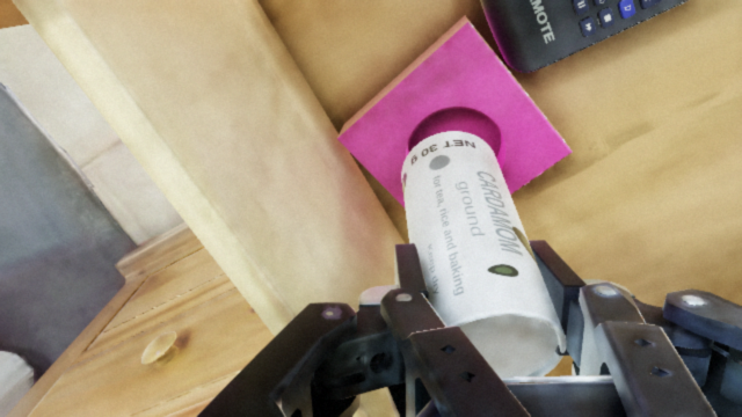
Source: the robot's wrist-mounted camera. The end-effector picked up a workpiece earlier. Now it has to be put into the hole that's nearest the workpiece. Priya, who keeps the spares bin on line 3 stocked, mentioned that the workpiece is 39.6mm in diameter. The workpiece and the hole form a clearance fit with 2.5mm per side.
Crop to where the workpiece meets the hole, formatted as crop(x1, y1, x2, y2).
crop(260, 0, 650, 390)
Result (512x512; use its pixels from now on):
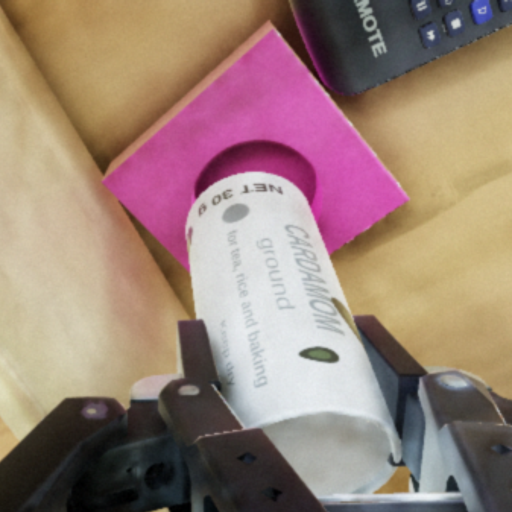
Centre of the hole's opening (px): (256, 203)
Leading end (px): (247, 223)
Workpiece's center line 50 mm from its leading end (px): (275, 336)
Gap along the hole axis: 19.3 mm
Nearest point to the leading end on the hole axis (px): (259, 225)
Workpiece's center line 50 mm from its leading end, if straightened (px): (253, 302)
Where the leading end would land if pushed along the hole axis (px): (245, 201)

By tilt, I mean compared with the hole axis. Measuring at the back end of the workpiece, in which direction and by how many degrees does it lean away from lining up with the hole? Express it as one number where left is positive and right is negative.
-5.3°

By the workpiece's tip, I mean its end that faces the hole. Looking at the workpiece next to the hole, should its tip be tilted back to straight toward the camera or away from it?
Its tip should be tilted back away from the camera.

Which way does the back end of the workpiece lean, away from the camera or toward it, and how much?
Away from the camera, 13.5 degrees.

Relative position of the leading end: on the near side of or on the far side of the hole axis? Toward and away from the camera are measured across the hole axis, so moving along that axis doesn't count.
Near side
